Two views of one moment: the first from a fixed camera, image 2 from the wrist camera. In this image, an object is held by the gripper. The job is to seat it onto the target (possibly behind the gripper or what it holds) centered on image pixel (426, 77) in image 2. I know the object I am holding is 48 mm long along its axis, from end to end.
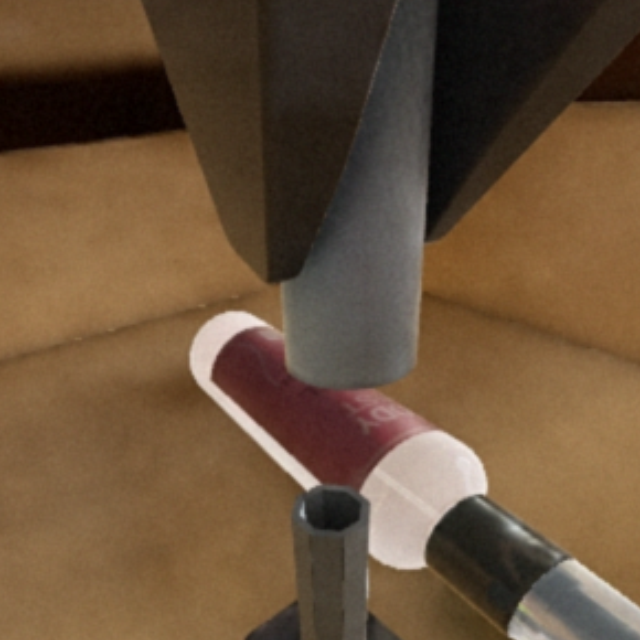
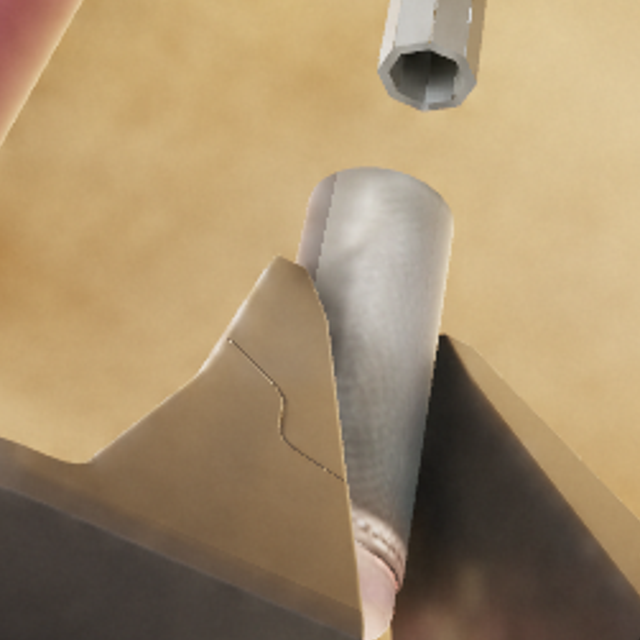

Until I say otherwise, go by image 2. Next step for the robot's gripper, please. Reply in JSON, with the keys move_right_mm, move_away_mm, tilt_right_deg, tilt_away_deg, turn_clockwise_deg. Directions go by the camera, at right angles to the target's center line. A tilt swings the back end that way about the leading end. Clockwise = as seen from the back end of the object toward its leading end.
{"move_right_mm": 2.8, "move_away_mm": 1.7, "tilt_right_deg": 0, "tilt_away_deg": -1, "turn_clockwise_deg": 0}
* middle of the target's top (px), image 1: (330, 509)
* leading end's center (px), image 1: (350, 359)
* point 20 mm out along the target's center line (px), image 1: (328, 400)
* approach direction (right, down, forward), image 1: [0.08, 0.82, 0.56]
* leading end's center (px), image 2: (380, 216)
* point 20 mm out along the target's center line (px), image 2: (408, 194)
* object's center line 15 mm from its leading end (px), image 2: (361, 323)
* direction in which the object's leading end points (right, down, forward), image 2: [0.20, -0.65, 0.73]
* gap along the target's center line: 25 mm
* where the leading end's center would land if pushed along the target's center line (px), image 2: (406, 64)
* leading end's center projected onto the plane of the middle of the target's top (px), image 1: (349, 503)
